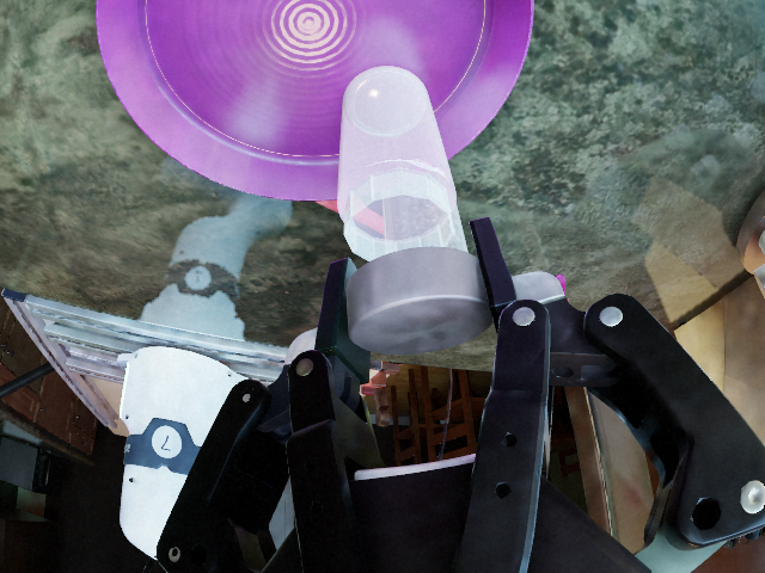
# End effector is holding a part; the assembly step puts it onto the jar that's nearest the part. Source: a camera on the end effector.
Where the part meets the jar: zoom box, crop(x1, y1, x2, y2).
crop(300, 170, 510, 380)
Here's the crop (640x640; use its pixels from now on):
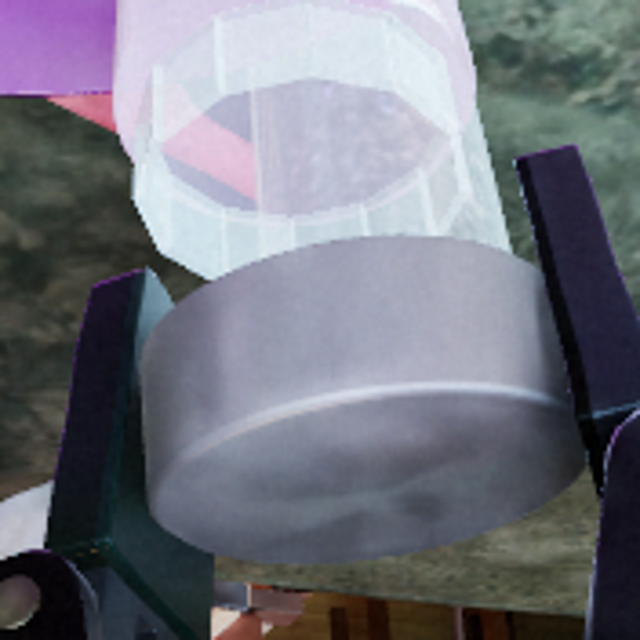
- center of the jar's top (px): (305, 194)
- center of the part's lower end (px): (353, 353)
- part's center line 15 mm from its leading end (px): (375, 493)
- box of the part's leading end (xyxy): [139, 233, 563, 443]
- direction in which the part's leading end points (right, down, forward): [-0.10, -0.88, 0.47]
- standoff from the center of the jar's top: 20 mm
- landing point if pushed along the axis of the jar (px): (336, 203)

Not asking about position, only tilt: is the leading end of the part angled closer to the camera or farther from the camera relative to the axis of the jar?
closer

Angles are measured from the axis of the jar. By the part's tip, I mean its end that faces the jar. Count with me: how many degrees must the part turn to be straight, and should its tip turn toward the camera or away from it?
6.3 degrees, away from the camera.

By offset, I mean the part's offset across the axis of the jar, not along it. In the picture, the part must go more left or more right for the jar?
More left

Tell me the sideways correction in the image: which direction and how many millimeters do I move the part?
Left, 3 mm

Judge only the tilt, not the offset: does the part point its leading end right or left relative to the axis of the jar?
left

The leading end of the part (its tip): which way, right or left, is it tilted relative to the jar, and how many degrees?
Left, 2.2°

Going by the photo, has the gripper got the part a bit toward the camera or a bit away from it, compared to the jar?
A bit away from the camera, 2 mm.

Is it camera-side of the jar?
No.
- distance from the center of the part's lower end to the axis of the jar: 4 mm
